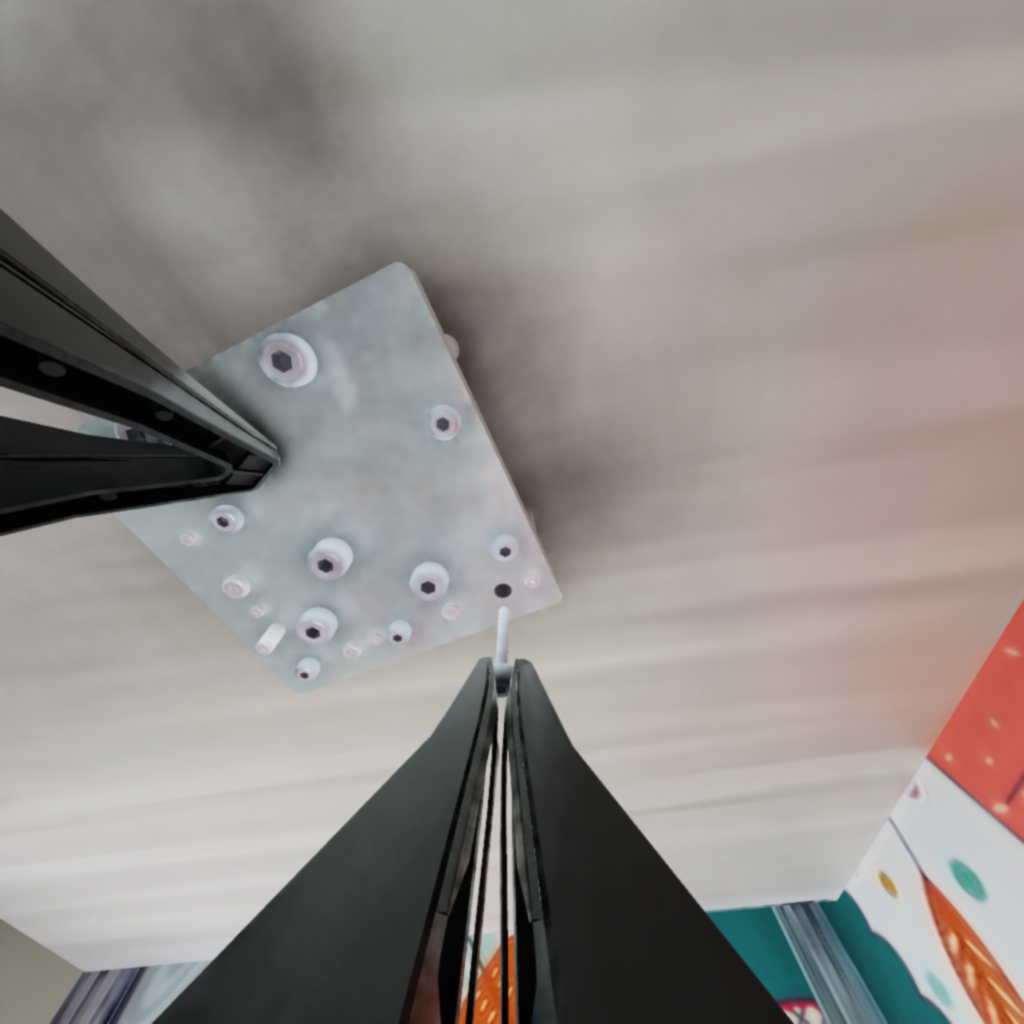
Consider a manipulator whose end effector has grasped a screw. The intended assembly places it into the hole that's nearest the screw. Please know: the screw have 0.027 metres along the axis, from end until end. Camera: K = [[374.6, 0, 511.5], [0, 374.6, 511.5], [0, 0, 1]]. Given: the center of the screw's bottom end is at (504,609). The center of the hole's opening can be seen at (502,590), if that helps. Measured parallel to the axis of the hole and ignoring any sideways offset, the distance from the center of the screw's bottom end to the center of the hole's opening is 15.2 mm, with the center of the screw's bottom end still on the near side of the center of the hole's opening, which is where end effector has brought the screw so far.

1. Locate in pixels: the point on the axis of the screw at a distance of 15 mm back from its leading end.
(502,649)

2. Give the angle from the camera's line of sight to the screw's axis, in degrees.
45

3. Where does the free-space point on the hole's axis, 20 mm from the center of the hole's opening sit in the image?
(504,631)

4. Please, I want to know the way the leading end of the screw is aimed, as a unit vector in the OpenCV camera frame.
[0.01, -0.50, 0.87]

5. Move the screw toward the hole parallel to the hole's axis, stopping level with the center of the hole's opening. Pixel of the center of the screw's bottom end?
(503,580)

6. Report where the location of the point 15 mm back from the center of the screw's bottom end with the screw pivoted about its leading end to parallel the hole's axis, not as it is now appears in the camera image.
(505,645)

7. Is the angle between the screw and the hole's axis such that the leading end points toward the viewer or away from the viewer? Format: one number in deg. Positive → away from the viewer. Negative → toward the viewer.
-5

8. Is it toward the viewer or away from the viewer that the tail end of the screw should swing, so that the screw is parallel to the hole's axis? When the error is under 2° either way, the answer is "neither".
Toward

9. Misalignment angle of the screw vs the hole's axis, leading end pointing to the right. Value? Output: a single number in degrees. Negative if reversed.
3

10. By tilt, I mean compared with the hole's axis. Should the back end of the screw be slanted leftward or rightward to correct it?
It should be slanted rightward.

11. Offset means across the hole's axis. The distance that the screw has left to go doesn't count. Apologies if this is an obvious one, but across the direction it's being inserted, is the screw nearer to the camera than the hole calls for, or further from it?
nearer
